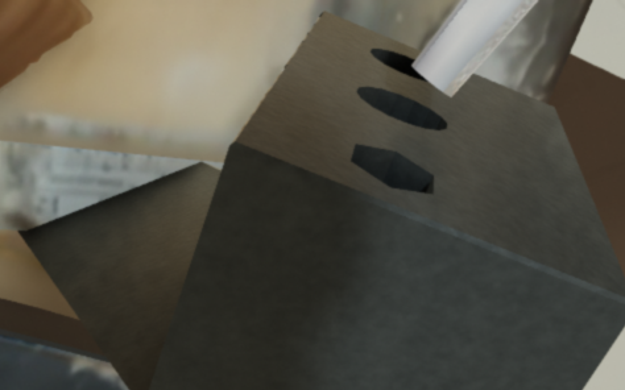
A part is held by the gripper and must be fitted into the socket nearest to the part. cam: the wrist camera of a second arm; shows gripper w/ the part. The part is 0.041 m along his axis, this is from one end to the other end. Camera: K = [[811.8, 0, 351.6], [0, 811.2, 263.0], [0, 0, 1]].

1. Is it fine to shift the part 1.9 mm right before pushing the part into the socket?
No. That move goes the wrong way. Swing the part's tail end 16.1° left and 5.6° towards the camera, pivoting on its leading end. Shift the part 1.9 mm left. Then slide it straight in.
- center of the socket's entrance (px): [402, 108]
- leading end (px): [430, 81]
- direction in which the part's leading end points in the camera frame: [-0.62, 0.70, 0.36]
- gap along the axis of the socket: 4.8 mm
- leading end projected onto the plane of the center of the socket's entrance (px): [415, 116]
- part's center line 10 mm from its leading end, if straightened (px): [465, 4]
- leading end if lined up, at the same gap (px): [417, 73]
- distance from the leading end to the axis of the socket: 2.2 mm
